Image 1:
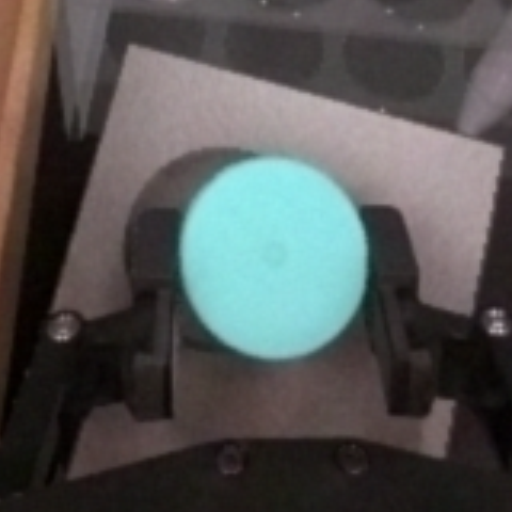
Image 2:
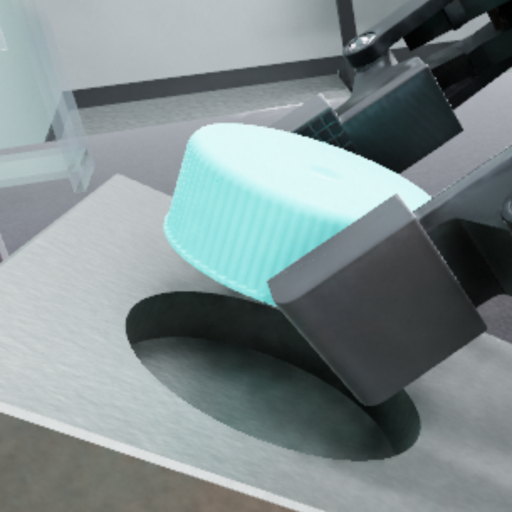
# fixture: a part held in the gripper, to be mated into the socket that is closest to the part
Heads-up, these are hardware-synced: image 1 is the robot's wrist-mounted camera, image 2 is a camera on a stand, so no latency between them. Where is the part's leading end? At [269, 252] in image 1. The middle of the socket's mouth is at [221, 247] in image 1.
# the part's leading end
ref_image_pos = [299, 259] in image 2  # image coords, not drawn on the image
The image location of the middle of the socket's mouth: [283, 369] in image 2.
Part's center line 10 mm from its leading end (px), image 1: [273, 254]
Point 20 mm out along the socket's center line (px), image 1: [224, 266]
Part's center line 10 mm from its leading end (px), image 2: [320, 191]
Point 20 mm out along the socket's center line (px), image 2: [344, 236]
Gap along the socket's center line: 12.2 mm
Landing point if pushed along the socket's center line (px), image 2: [265, 335]
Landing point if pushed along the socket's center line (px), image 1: [264, 242]
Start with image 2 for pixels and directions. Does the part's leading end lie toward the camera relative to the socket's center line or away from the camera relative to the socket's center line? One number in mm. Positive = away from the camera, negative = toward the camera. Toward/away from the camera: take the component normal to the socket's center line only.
8.1
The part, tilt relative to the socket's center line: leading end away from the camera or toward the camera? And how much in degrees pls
Away, 4°
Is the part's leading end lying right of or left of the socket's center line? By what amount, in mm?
Left, 4.0 mm
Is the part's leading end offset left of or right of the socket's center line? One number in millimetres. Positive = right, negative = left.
-4.0
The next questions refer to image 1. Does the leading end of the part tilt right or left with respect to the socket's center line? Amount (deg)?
Right, 1°
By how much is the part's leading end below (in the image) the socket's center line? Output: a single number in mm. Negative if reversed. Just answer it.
-1.1
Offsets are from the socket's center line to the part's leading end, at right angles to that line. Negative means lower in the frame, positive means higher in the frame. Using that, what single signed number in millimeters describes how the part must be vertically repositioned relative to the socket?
-1.1 mm
